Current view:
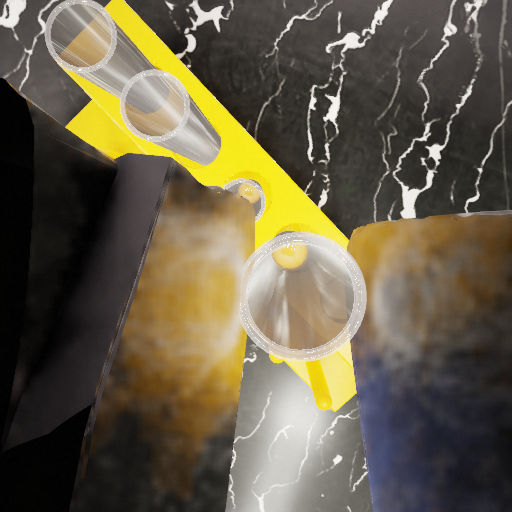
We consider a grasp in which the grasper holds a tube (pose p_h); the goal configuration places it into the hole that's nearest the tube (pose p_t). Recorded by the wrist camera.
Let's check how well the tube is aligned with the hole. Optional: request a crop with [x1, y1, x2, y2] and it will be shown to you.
[230, 180, 350, 300]
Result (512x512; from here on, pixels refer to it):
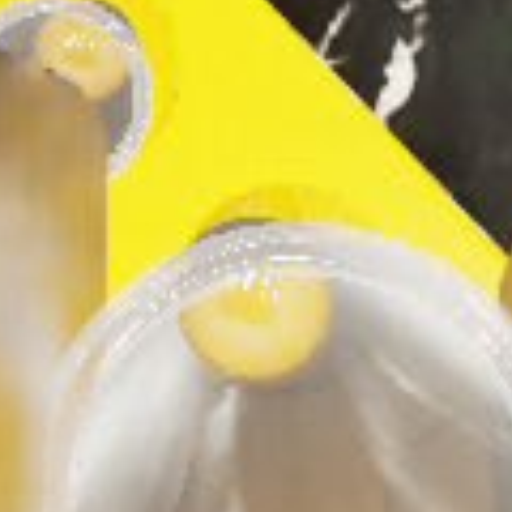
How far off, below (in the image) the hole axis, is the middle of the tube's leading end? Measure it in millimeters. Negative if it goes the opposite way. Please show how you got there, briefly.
Leading end at [252, 300], hole at [284, 290]
Gap along the axis ≈ 34.5 mm
Pushed straight in, it lands at [236, 259]
Its miss has a component of 30.3 px toward the top of the picture
Scale that way ≈ 9.57 px/mm
Offset = 30.3 / 9.57 = 3.2 mm
=> -3.2
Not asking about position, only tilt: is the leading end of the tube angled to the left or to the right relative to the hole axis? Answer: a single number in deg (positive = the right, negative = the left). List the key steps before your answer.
Leading end at [252, 300]
50 mm back along its center line: [259, 328]
If it were straight, that would be at [288, 389]
The difference has a component of 29.4 px to the left
At about 14.56 px/mm, that's 29.4 / 14.56 = 2.0 mm
Its rear end leans asin(2.0 / 50) = 2° that way, so its leading end points to the right
=> 2
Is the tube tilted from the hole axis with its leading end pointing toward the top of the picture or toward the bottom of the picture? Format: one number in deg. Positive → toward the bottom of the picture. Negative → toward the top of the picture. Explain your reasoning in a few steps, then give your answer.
Leading end at [252, 300]
50 mm back along its center line: [259, 328]
If it were straight, that would be at [288, 389]
The difference has a component of 61.3 px toward the top of the picture
At about 14.4 px/mm, that's 61.3 / 14.4 = 4.3 mm
Its rear end leans asin(4.3 / 50) = 5° that way, so its leading end points toward the bottom of the picture
=> 5
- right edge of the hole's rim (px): [391, 290]
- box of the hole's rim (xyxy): [178, 184, 390, 394]
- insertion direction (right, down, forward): [0.01, -0.13, 0.99]
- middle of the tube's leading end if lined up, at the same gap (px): [308, 335]
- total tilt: 5°
